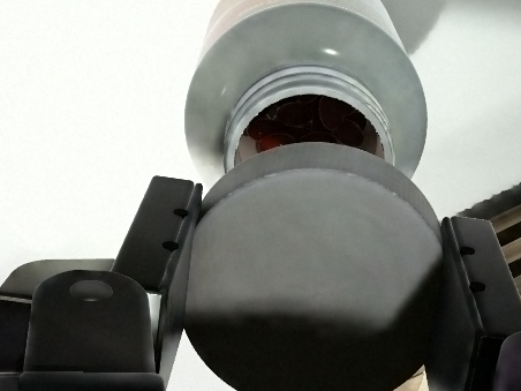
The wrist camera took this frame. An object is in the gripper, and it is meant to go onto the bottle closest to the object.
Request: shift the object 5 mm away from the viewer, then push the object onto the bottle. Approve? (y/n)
No. Tilt the object's rear end 3° to the right, pivoting on its leading end. Then make that move, and push it straight on.
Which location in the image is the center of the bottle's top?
[310, 166]
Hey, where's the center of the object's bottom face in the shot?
[316, 265]
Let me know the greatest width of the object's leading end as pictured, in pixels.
261 px
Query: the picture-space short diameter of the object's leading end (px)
234 px
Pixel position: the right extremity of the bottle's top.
[393, 160]
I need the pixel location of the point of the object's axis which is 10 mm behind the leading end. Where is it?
[314, 295]
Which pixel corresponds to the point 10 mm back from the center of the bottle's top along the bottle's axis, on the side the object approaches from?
[311, 184]
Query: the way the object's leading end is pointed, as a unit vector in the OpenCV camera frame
[-0.02, -0.40, 0.92]
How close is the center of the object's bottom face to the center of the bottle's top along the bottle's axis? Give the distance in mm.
57 mm
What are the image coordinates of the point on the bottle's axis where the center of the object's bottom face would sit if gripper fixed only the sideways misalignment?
[320, 296]
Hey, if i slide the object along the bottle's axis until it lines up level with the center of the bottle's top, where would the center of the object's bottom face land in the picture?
[306, 141]
